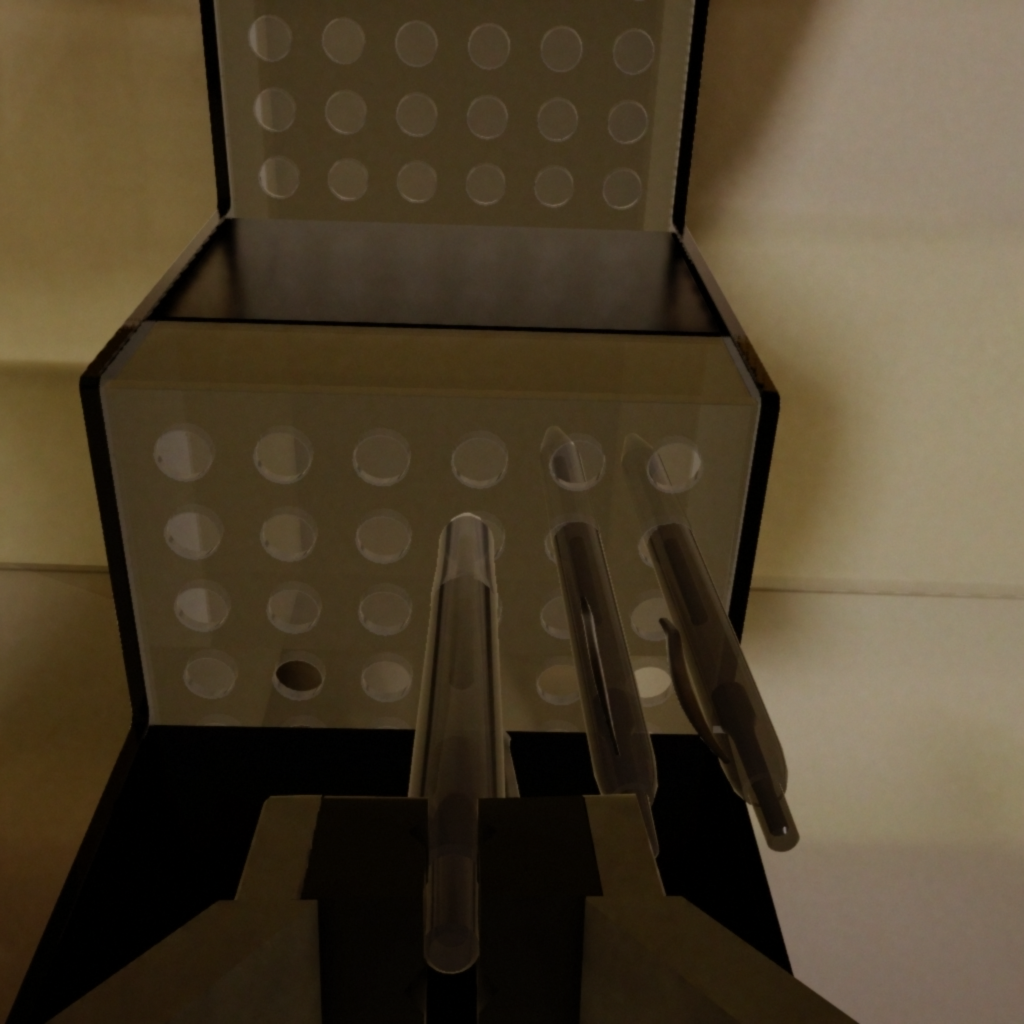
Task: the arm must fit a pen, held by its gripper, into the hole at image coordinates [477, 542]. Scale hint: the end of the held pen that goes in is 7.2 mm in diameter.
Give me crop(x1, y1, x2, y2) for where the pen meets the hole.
crop(290, 380, 570, 660)
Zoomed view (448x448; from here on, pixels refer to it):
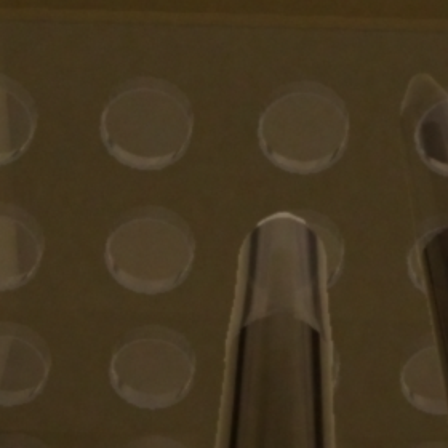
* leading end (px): (283, 224)
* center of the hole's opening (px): (300, 259)
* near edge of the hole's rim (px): (301, 224)
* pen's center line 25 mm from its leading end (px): (281, 279)
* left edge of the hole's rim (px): (259, 258)
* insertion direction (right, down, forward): [-0.01, -0.50, 0.86]
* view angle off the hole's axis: 32°
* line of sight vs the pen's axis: 15°
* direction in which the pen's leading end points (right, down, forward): [-0.03, -0.25, 0.97]
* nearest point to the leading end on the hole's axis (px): (299, 284)
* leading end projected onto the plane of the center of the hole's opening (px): (285, 200)
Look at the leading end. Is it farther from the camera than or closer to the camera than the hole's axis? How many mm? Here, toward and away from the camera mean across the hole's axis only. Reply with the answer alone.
9.1 mm closer
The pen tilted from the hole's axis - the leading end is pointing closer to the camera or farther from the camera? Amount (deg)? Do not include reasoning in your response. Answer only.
16° farther
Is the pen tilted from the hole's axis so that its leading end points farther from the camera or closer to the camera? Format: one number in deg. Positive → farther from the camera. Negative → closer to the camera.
16
